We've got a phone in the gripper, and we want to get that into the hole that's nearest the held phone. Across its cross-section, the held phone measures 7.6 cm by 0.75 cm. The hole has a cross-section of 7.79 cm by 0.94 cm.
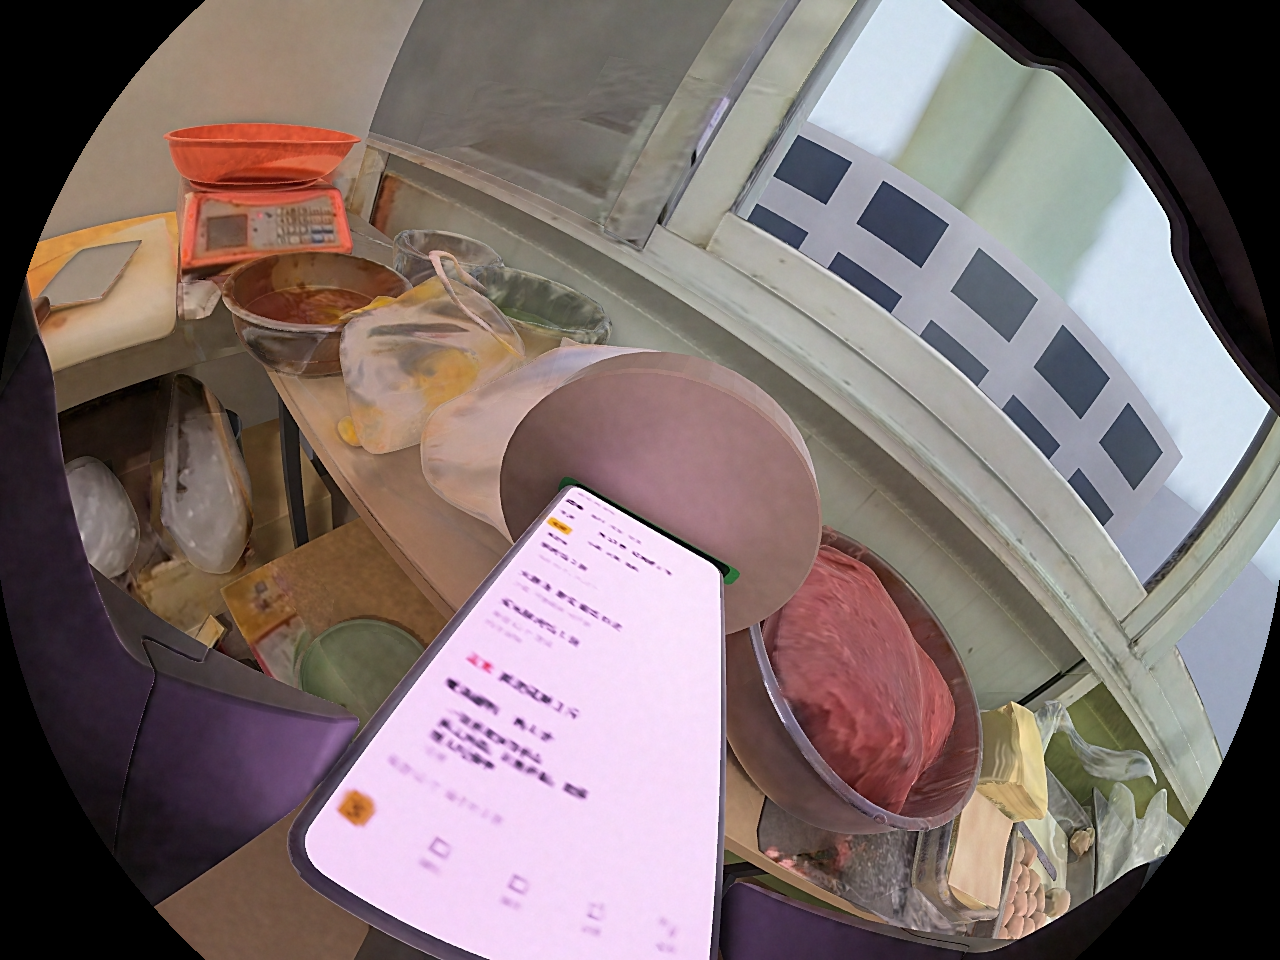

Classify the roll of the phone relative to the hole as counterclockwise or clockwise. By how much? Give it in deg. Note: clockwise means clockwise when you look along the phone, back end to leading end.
0 deg
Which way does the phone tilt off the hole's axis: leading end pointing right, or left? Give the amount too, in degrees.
1 deg left
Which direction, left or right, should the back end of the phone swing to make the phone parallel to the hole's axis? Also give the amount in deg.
1 deg left
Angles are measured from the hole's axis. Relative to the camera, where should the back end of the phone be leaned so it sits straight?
Away from the camera
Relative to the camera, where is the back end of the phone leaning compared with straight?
Toward the camera
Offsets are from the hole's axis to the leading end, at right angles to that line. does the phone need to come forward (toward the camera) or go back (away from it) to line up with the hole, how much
back, 2 mm
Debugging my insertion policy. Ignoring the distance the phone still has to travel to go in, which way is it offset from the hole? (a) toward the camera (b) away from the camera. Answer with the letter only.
a
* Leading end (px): (644, 531)
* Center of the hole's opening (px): (650, 533)
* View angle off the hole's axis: 40 deg
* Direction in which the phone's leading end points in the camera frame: [0.14, -0.32, 0.94]
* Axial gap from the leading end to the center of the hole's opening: 2 mm
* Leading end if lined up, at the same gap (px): (649, 536)
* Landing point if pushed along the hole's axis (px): (645, 528)
